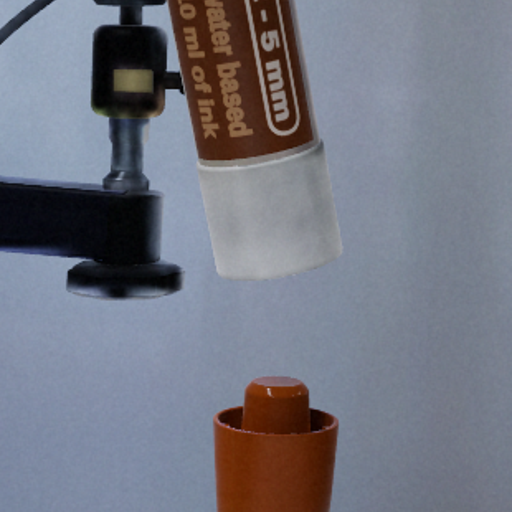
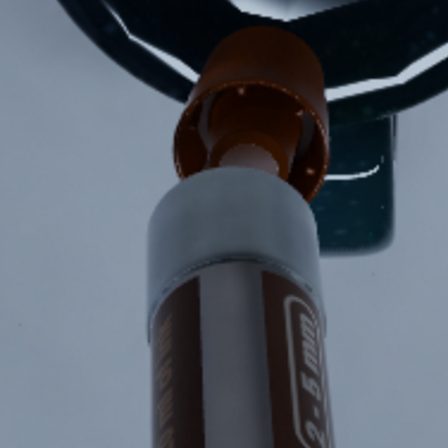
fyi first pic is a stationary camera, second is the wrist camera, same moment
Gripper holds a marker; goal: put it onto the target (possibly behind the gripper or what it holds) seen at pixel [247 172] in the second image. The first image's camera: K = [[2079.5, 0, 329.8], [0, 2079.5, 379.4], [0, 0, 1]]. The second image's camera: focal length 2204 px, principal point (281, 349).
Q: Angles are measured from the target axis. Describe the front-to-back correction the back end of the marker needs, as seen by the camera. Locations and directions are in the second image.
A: Leaning toward the camera
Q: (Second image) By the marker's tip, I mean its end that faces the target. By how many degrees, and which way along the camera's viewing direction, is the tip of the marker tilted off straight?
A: 10° toward the camera
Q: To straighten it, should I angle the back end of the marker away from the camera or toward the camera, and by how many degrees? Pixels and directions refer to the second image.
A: Toward the camera, 10 degrees
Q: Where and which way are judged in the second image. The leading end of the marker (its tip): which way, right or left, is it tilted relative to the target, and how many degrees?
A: Left, 8°
